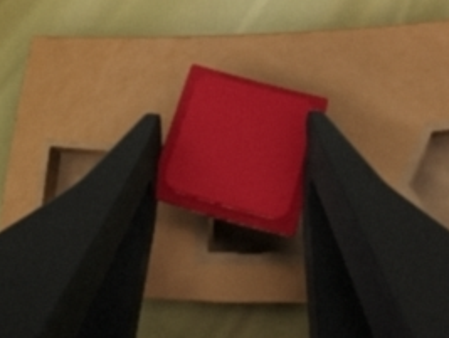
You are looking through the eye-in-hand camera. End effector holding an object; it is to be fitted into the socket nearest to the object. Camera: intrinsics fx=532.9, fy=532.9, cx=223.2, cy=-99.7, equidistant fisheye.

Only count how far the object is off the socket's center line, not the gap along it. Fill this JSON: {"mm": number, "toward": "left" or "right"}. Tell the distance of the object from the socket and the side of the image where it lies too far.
{"mm": 6, "toward": "left"}

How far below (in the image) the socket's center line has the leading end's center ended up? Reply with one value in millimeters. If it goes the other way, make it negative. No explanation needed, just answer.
-6

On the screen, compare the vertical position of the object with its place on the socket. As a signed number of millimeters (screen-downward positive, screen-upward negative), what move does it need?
+6 mm

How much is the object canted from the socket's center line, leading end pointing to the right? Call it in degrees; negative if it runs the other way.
-7

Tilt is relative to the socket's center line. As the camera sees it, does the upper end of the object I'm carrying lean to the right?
Yes

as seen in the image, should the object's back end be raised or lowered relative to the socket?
it should be raised.

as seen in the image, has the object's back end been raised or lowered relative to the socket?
it's been lowered.

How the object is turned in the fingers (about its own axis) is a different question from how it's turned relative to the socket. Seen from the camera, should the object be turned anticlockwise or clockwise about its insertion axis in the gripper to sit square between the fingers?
Anticlockwise

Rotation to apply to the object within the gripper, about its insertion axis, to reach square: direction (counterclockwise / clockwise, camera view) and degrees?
counterclockwise, 13°

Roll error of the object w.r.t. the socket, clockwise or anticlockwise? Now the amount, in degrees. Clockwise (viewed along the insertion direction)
Clockwise, 15 deg

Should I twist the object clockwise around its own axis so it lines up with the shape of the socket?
No

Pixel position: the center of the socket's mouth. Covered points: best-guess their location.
x=270, y=193

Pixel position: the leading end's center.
x=239, y=155

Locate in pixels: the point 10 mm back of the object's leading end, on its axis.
x=240, y=147

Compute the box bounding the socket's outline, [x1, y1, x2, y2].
[207, 133, 334, 252]

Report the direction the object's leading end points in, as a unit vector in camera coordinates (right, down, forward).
[0.00, 0.59, 0.81]

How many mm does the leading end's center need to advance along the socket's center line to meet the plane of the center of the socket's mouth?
Can't tell exactly when looking along the axis: about 13 to 30 mm. A side view would help.

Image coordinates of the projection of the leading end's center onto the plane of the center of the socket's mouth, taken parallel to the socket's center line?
x=249, y=174

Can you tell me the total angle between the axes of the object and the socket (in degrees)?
8 deg
